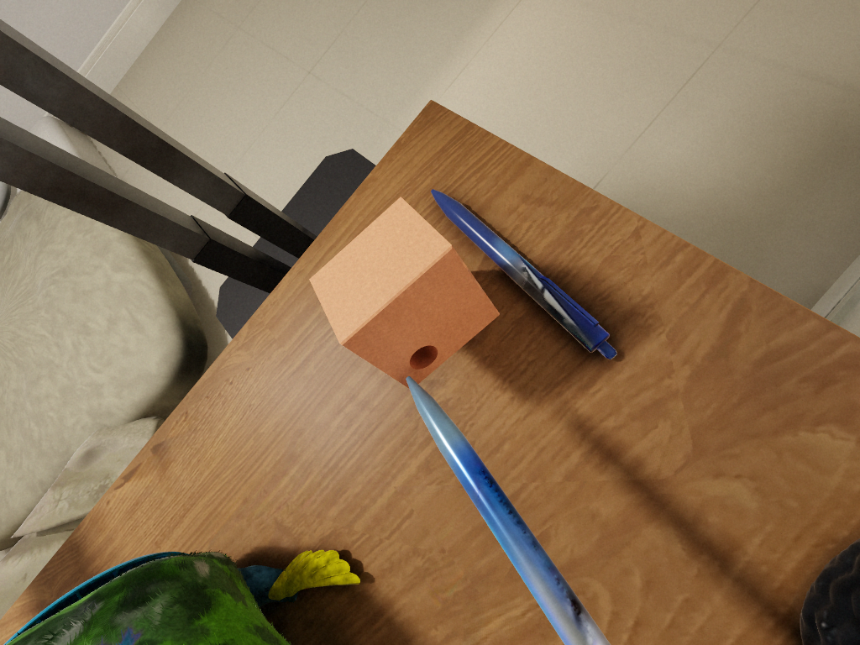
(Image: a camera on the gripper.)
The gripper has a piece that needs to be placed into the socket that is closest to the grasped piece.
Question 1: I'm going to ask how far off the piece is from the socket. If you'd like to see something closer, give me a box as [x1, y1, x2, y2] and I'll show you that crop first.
[340, 310, 490, 460]
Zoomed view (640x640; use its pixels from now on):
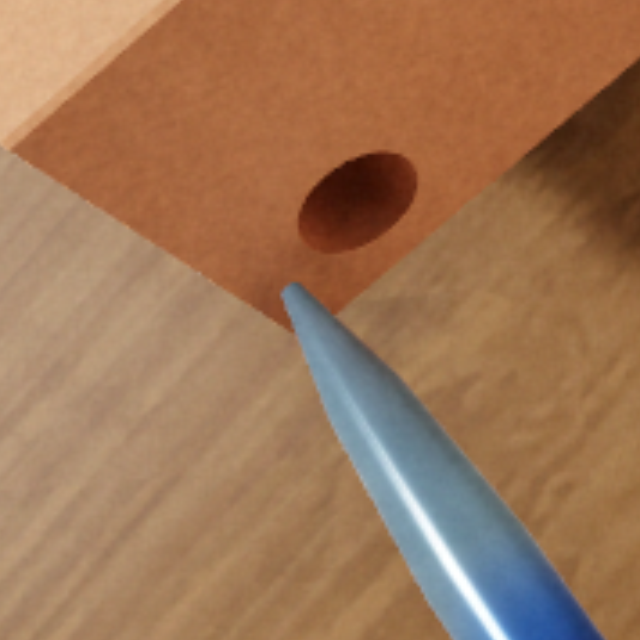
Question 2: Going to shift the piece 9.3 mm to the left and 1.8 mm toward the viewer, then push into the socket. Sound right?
Not yet. That move goes the wrong way. Tilt the piece's tail end 2° to the left and 8° toward the viewer, pivoting on its leading end. Shift the piece 9.3 mm to the right and 1.8 mm toward the viewer. Then slide it straight in.
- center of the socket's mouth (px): (358, 203)
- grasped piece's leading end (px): (291, 289)
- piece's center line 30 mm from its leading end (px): (477, 566)
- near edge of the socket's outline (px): (337, 166)
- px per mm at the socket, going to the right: 11.1
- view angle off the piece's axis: 62°
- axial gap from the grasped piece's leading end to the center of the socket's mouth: 2.7 mm
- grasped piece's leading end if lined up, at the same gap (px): (371, 223)
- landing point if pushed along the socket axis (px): (278, 269)
